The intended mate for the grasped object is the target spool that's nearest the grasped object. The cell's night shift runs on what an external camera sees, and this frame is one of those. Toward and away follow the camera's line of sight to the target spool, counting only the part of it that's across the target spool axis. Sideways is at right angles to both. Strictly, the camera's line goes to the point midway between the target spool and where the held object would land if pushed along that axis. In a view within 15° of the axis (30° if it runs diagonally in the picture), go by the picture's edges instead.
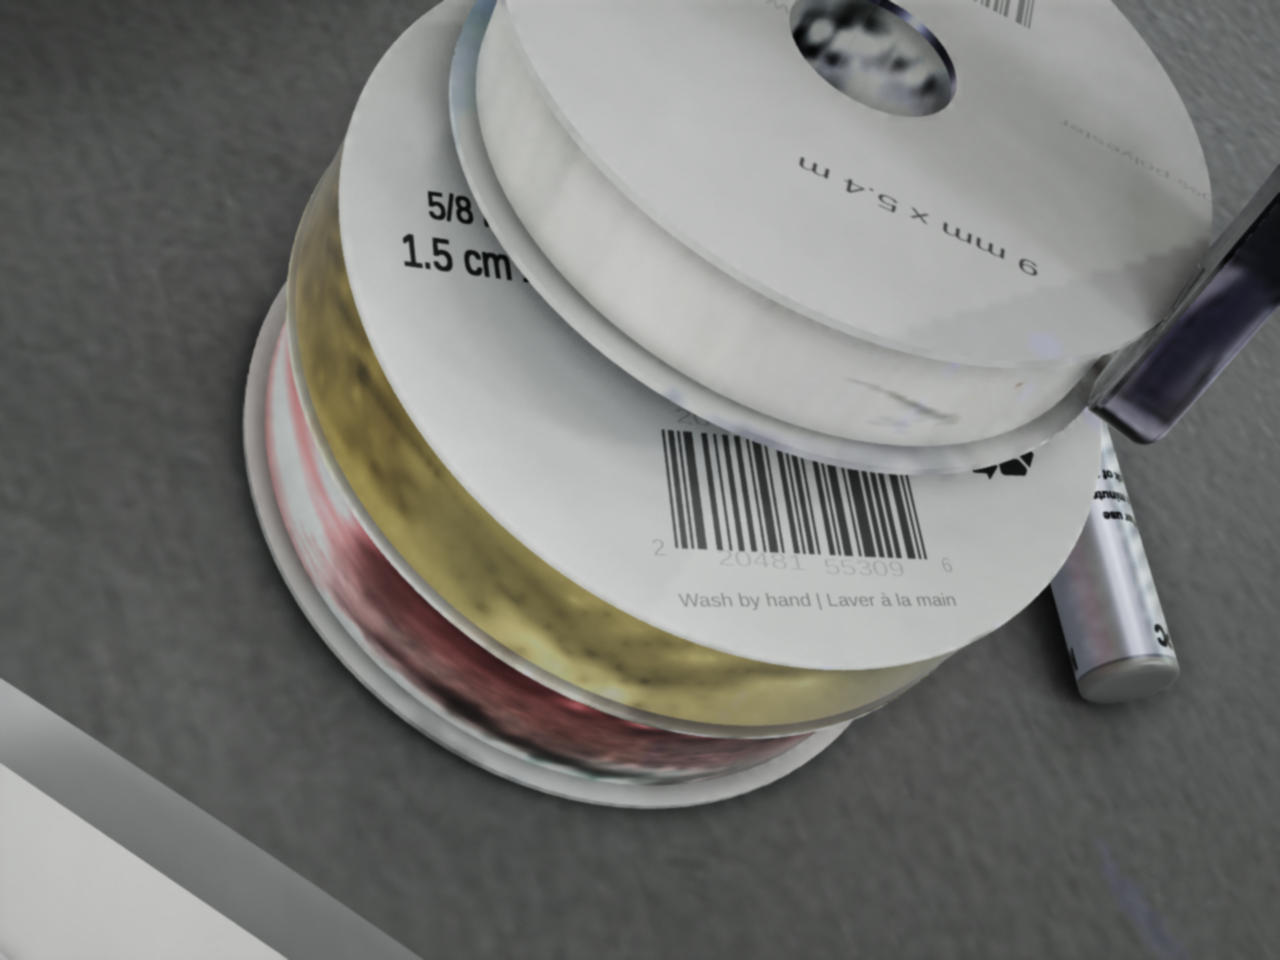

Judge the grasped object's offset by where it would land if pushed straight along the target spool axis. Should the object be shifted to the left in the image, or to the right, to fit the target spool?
It should be shifted to the right.

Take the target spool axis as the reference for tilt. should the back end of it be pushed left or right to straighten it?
right

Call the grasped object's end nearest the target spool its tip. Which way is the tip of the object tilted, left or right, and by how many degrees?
Right, 5 degrees

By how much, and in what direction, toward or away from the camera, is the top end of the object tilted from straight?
3° away from the camera

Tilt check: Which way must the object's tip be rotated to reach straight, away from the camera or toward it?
The tip must be rotated 3° away from the camera.

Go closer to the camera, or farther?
Closer.

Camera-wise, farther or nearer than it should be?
Farther

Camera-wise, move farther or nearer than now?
Nearer
